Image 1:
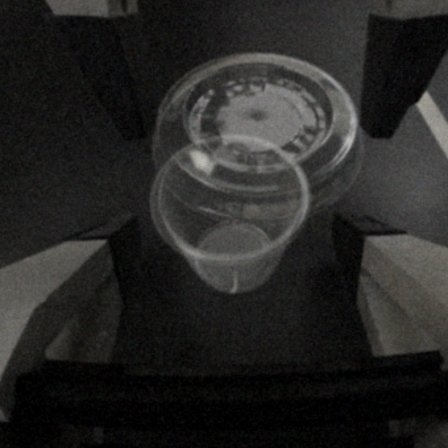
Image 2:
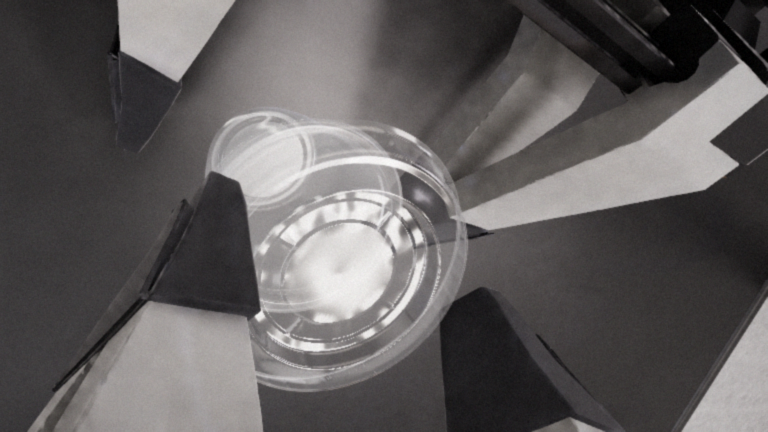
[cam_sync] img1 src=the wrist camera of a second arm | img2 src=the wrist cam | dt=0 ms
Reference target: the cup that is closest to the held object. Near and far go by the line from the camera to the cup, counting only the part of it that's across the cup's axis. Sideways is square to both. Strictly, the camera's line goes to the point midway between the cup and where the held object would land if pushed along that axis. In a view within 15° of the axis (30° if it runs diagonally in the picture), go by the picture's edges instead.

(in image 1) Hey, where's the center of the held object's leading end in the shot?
[258, 135]

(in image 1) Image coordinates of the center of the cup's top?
[229, 192]

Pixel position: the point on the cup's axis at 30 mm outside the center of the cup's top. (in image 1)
[223, 111]

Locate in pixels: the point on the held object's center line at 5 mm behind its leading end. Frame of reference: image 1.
[258, 120]

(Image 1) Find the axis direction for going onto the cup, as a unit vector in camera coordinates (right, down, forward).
[0.01, 0.64, 0.76]

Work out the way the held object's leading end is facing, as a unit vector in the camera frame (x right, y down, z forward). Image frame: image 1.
[0.00, 0.65, 0.76]

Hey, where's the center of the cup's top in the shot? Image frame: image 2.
[306, 223]

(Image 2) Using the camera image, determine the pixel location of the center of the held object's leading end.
[330, 258]

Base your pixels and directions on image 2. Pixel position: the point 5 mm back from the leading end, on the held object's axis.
[340, 274]

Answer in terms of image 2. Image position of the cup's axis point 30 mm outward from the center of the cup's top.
[359, 305]

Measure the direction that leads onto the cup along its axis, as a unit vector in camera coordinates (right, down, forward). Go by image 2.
[-0.39, -0.44, 0.81]

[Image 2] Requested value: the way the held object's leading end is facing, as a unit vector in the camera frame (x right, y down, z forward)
[-0.38, -0.44, 0.81]

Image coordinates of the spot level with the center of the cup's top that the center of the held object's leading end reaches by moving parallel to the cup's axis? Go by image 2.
[285, 191]

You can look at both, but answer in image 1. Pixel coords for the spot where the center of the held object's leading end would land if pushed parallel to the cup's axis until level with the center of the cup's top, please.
[258, 205]

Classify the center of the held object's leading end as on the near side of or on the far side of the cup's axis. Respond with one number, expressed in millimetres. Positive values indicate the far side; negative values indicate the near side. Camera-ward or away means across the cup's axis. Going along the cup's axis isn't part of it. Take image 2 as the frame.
-9.0

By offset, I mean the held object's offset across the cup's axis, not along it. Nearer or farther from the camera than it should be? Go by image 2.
nearer

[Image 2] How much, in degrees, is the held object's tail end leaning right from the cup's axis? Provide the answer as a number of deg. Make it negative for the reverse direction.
-0.5

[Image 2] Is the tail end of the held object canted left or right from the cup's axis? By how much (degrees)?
Left, 0.5 degrees

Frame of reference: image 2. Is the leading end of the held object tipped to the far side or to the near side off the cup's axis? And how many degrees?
Far side, 0.5 degrees
